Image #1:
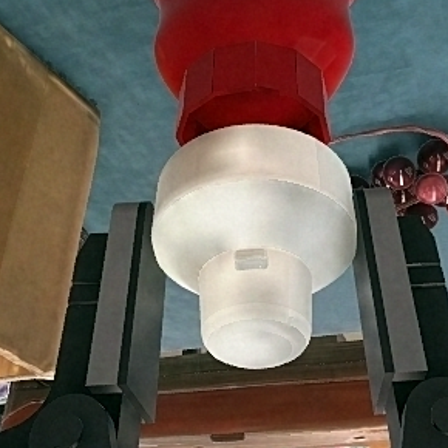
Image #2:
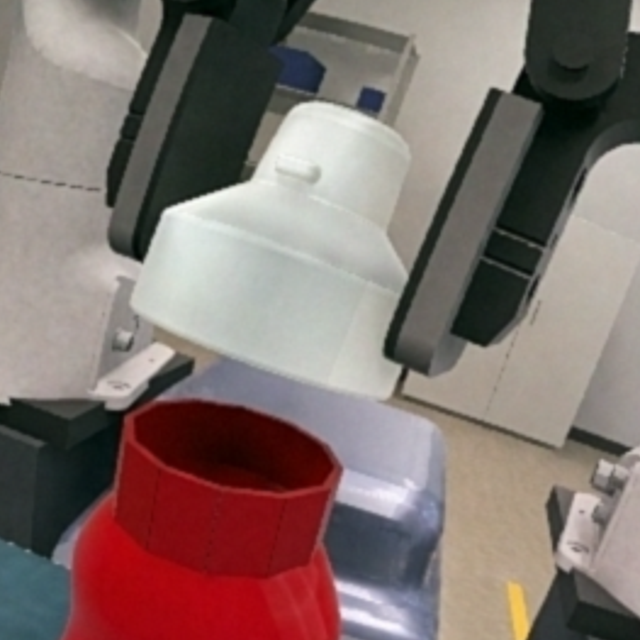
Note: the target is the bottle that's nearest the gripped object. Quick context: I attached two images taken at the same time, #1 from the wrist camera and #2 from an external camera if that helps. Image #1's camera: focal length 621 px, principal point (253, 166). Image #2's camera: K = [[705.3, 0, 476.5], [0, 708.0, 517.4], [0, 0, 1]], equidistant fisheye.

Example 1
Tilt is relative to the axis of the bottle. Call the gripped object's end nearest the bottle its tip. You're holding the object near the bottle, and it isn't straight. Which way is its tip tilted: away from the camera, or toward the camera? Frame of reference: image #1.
away

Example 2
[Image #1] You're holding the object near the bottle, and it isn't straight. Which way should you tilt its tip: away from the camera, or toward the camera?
toward

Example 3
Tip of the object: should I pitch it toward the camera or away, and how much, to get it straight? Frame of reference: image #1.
Toward, 9°
